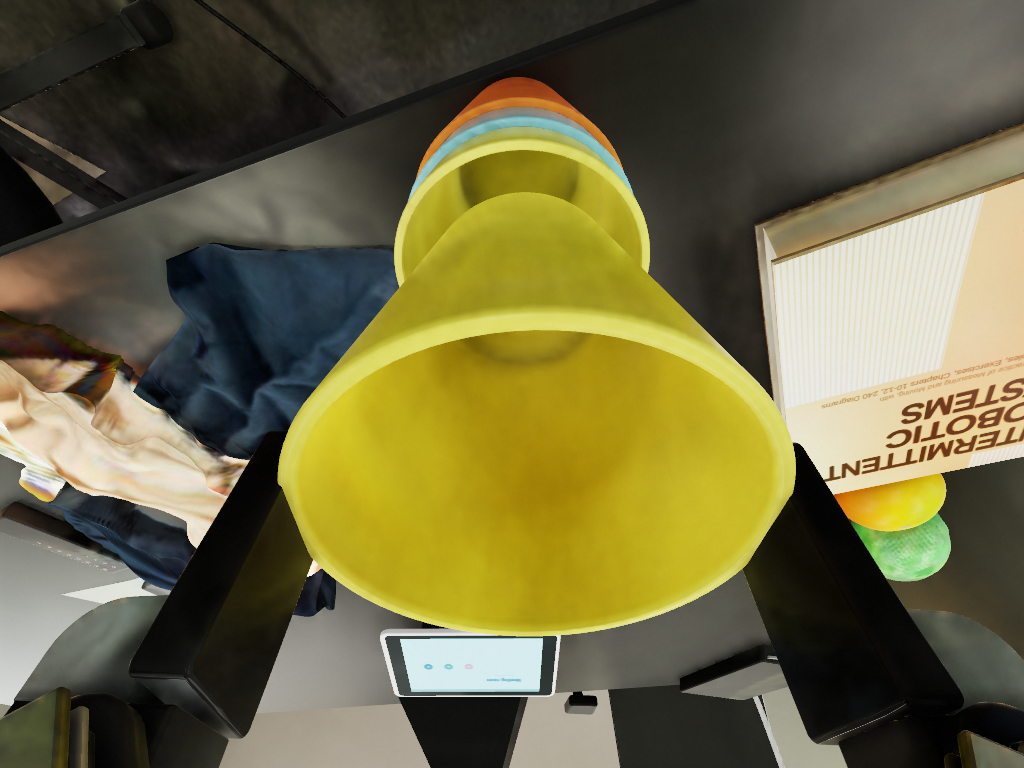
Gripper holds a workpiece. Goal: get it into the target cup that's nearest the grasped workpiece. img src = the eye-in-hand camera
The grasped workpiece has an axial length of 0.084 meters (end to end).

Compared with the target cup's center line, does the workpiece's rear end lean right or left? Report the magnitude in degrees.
0.2 degrees right

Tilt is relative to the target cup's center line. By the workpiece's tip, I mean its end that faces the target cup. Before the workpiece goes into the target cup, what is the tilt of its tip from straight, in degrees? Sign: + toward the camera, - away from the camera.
-6.8°

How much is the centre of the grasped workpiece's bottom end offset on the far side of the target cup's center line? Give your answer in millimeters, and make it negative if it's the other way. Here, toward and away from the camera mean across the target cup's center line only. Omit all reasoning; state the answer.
-0.4

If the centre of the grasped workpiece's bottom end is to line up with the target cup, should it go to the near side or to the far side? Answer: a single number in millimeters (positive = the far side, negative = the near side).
+0.4

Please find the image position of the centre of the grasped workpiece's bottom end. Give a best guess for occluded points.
(523, 286)

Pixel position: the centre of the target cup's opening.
(521, 275)

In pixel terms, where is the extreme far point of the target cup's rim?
(524, 363)

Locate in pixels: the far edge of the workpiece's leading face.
(525, 361)

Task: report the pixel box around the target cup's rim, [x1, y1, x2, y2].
[401, 151, 639, 362]

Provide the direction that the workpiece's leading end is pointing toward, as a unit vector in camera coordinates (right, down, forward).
[0.00, -0.62, 0.78]

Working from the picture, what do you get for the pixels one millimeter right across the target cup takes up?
3.2

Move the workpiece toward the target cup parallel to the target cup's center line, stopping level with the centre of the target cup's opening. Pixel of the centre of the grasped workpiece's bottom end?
(523, 274)

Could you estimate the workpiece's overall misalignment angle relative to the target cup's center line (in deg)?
6.8
